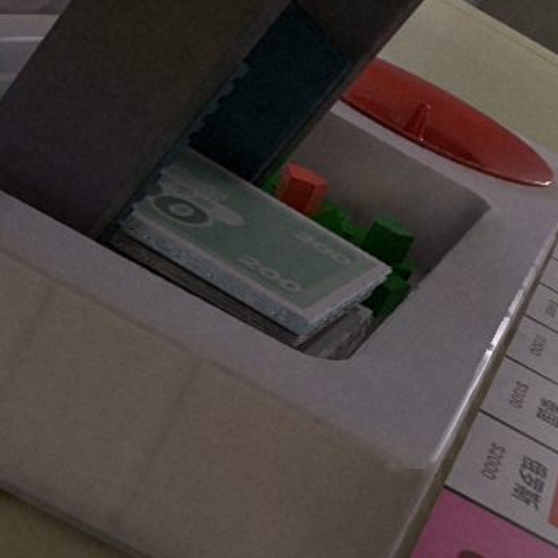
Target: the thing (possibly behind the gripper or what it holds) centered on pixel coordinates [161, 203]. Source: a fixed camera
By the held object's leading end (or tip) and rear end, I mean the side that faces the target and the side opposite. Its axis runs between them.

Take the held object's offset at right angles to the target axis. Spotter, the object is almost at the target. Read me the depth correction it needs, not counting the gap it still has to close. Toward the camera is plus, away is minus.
-3.4 mm
